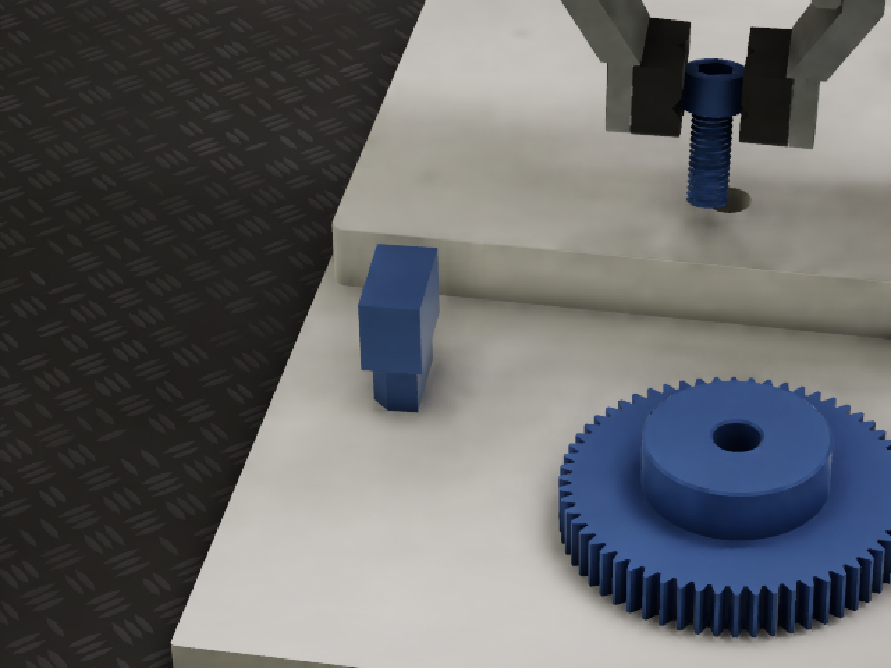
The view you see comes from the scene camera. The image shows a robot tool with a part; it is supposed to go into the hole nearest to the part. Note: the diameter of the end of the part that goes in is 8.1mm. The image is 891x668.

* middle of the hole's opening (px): (728, 199)
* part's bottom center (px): (706, 201)
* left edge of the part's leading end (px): (685, 200)
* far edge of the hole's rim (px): (728, 187)
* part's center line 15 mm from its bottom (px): (711, 130)
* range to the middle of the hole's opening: 63.9 cm
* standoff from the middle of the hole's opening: 3.9 mm
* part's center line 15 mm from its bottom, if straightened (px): (708, 136)
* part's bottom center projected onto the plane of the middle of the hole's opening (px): (706, 218)

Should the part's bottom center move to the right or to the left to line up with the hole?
right

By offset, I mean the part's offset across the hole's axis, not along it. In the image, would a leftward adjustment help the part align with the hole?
No

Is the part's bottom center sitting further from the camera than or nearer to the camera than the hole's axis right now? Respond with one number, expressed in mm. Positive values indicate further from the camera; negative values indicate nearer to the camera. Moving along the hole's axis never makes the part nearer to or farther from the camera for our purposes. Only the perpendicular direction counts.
-6.9

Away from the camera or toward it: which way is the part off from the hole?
toward

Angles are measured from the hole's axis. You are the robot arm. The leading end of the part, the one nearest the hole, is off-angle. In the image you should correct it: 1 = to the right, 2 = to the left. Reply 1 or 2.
1

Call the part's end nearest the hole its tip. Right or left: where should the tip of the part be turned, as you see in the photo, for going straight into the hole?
right

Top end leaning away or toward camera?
away

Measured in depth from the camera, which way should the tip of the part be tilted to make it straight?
Away from the camera
